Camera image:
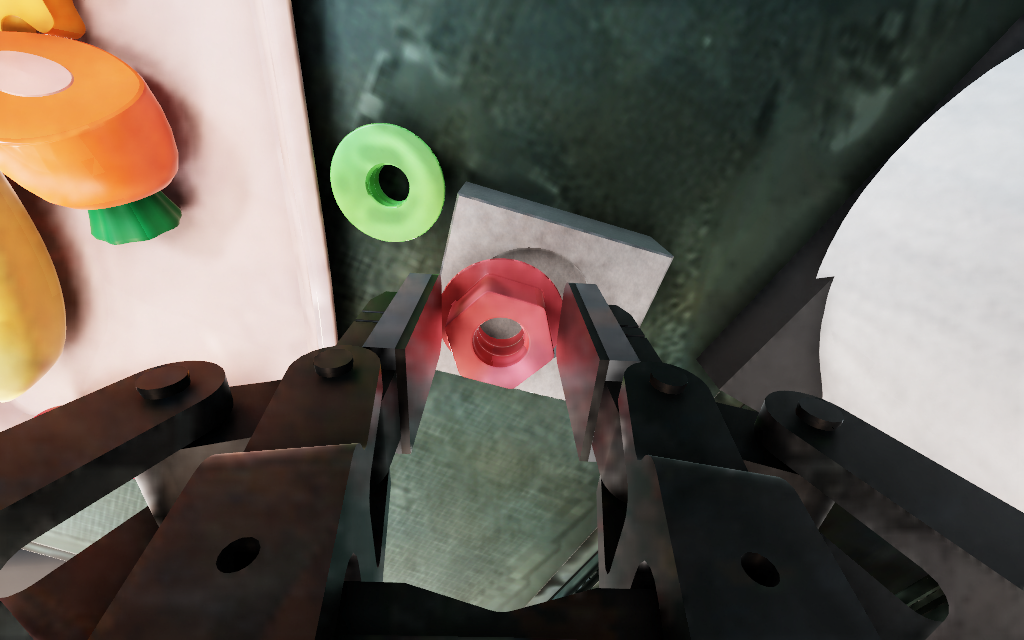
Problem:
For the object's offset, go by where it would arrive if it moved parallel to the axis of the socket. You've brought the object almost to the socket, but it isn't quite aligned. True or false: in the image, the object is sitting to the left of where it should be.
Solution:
True
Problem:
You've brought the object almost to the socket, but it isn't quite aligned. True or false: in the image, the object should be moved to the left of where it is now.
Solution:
False
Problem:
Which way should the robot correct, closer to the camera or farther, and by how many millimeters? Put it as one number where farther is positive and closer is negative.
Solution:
+6 mm
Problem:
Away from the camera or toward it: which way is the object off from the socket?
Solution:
toward
